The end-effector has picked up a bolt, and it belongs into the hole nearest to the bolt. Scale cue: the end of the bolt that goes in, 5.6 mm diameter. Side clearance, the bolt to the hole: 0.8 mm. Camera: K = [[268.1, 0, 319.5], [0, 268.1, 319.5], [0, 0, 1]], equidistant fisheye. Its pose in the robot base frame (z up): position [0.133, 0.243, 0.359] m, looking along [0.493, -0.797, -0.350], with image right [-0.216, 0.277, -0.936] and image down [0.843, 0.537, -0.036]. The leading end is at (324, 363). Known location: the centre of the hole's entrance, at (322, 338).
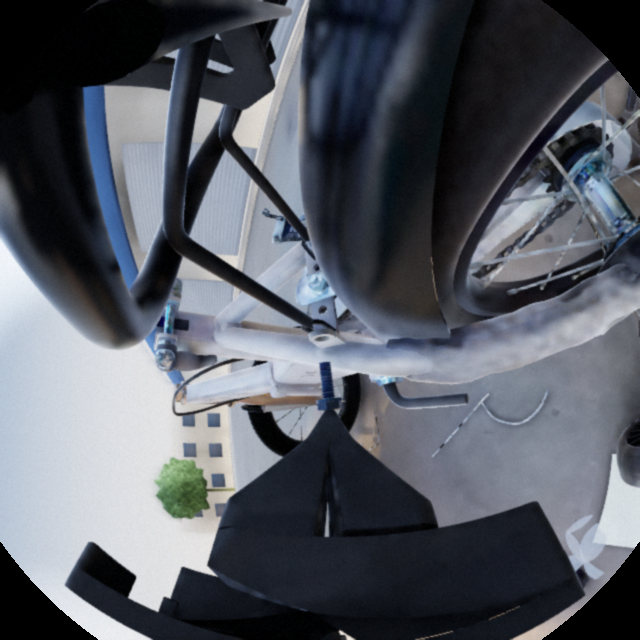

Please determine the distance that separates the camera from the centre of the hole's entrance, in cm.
12.6 cm
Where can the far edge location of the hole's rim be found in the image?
(322, 341)
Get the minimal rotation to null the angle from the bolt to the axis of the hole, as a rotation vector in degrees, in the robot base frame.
[1, -1, 2]
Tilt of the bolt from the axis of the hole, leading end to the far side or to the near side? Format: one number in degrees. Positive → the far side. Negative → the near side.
-2
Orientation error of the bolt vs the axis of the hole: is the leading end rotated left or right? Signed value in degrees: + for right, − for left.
-1
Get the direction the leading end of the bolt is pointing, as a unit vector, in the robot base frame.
[-0.58, -0.82, 0.01]
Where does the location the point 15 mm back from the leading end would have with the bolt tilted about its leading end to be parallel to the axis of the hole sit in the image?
(328, 394)
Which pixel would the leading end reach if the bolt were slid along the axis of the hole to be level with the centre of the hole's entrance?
(322, 341)
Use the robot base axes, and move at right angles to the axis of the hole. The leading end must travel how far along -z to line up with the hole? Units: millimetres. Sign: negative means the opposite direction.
-1.2
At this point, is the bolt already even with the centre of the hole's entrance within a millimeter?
no
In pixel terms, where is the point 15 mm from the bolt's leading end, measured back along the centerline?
(328, 394)
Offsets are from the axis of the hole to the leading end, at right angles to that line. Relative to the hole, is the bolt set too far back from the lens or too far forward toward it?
Too far back from the lens, 3.2 mm.
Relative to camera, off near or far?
Far
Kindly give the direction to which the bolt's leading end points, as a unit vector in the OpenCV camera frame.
[-0.11, -0.92, 0.36]
